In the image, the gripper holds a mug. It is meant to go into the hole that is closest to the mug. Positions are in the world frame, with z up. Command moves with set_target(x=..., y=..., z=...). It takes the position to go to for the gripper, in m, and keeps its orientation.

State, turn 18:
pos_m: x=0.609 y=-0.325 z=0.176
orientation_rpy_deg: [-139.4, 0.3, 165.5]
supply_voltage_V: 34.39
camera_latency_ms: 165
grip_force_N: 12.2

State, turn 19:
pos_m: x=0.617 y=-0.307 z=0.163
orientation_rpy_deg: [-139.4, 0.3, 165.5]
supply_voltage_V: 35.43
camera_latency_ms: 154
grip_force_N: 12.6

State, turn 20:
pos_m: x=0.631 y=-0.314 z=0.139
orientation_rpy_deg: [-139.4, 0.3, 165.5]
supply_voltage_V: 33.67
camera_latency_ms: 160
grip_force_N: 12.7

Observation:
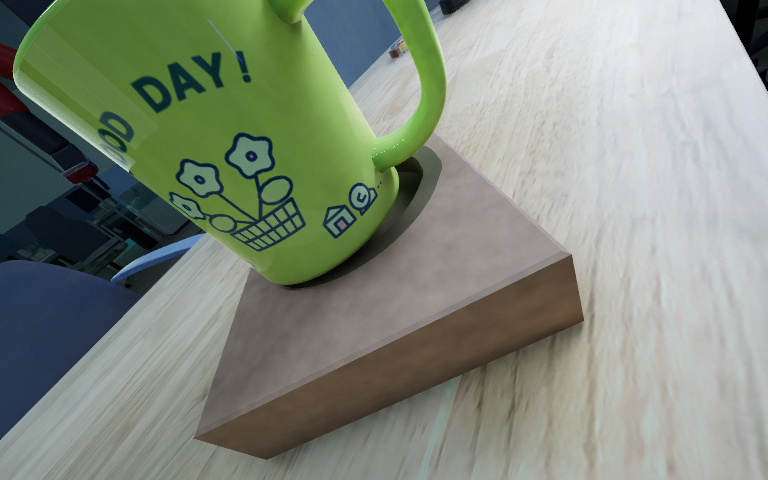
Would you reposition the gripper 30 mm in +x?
set_target(x=0.661, y=-0.314, z=0.139)
